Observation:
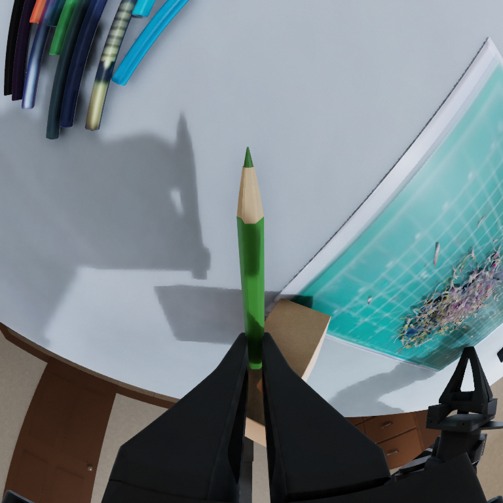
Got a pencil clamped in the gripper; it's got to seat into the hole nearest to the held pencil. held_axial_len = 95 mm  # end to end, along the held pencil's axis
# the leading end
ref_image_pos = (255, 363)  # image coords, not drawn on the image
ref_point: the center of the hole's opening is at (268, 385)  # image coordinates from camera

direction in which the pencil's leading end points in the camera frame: [0.03, 0.84, 0.53]
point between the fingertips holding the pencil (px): (255, 342)
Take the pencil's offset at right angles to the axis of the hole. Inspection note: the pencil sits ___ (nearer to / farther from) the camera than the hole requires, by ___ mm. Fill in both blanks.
Farther from, 8.2 mm
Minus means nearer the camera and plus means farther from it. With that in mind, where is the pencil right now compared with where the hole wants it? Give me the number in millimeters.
+8.2 mm
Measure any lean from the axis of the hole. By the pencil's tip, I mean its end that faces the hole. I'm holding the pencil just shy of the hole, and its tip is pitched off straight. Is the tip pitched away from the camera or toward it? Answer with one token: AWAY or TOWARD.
TOWARD
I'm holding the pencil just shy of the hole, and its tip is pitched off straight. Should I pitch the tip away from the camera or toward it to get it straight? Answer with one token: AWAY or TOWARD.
AWAY
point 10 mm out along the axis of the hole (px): (268, 377)
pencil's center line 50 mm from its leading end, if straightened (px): (252, 292)
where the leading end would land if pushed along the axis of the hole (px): (256, 371)
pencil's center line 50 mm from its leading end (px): (252, 284)
